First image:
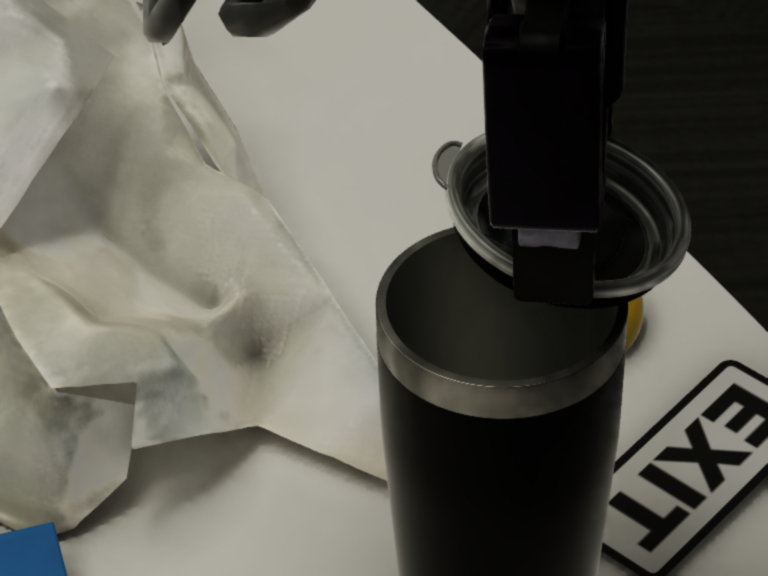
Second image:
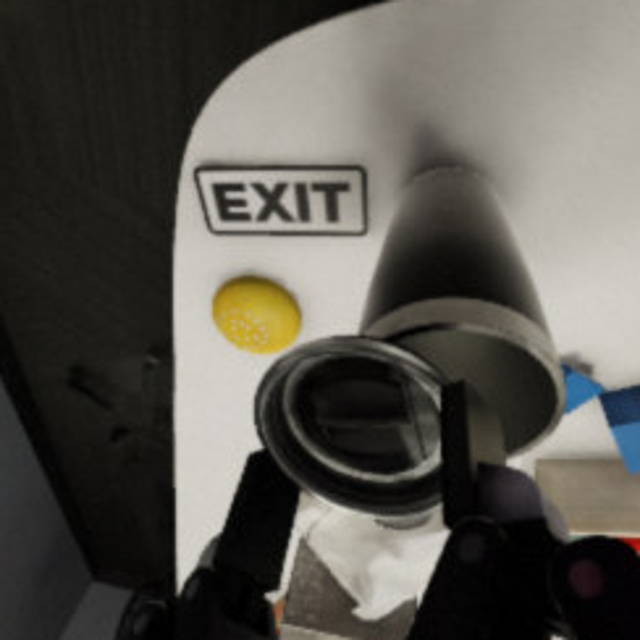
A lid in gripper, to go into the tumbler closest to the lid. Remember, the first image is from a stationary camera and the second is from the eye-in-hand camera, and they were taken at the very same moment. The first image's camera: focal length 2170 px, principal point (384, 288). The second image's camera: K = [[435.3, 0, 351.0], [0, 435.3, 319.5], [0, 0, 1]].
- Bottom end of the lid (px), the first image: (560, 232)
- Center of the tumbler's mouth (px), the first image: (501, 300)
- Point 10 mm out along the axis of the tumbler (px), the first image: (502, 273)
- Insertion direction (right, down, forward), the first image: [0.02, 0.75, 0.66]
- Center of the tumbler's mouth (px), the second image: (451, 405)
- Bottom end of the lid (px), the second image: (367, 416)
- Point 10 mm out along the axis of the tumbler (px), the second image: (451, 429)
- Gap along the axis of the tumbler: 7.2 mm
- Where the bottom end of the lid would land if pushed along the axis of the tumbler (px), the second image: (369, 399)
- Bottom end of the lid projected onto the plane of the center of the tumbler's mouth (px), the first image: (559, 251)

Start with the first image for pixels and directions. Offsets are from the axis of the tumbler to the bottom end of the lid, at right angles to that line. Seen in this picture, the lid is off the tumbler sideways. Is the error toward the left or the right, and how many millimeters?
Toward the right, 16.2 mm

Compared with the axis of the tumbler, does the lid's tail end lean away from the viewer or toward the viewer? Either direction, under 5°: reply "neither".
neither

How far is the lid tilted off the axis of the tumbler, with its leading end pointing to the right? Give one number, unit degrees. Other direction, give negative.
-12

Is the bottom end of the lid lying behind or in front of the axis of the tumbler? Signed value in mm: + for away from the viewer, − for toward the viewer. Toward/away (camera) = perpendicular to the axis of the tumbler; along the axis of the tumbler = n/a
+21.9

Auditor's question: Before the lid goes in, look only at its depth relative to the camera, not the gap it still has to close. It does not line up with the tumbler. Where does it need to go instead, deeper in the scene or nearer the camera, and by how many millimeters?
Nearer the camera, 21.9 mm
